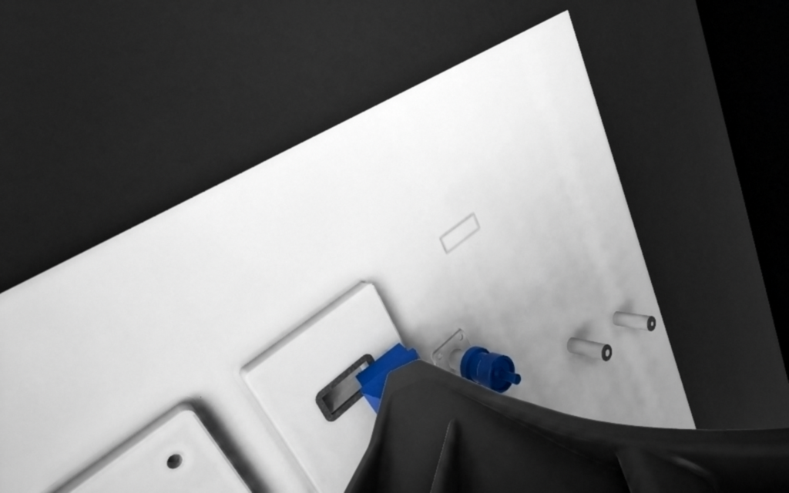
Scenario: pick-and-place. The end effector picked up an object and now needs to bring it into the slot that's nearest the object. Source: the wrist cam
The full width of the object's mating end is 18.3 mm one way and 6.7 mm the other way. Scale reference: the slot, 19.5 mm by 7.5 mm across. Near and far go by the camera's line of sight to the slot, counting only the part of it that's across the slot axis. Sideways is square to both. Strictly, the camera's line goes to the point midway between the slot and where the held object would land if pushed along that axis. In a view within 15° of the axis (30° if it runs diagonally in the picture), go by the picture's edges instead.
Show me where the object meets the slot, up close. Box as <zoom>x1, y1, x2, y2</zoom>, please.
<zoom>290, 300, 450, 460</zoom>
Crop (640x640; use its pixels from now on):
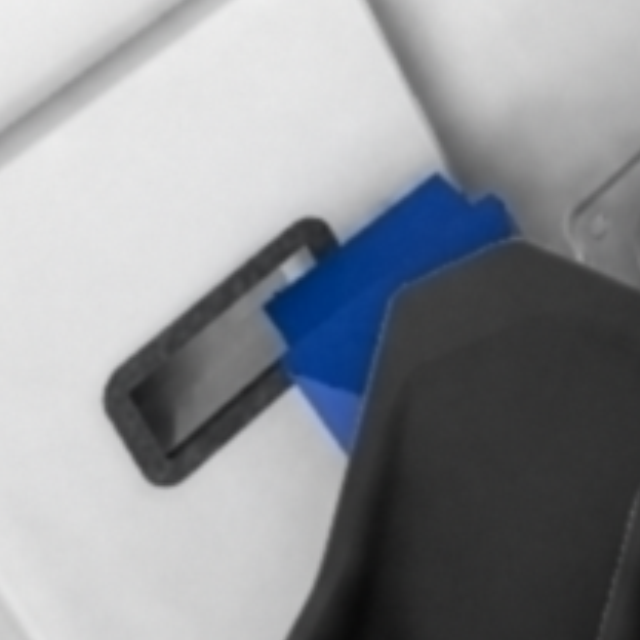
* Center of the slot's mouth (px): (240, 349)
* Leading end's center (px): (369, 266)
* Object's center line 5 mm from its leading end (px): (392, 292)
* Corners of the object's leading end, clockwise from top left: (261, 306), (437, 171), (472, 228), (300, 363)
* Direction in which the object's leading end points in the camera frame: [-0.40, -0.19, 0.90]
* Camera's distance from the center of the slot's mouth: 16.2 cm
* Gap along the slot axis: 3 mm
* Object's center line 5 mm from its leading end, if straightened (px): (401, 280)
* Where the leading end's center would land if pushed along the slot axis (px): (350, 258)

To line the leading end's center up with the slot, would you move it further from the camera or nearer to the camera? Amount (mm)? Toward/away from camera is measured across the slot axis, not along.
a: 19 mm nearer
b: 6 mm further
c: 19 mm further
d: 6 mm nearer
d

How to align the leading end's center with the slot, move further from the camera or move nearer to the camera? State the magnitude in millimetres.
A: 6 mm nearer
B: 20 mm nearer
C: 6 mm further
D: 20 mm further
A

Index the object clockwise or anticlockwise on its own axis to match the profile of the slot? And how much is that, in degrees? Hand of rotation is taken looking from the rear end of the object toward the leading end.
Clockwise, 5°

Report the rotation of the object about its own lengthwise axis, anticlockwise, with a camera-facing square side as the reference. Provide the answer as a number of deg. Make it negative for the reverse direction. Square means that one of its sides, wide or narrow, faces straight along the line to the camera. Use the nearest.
-7

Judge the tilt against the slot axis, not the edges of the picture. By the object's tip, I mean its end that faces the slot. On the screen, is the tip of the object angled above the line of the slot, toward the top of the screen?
Yes
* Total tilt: 14°
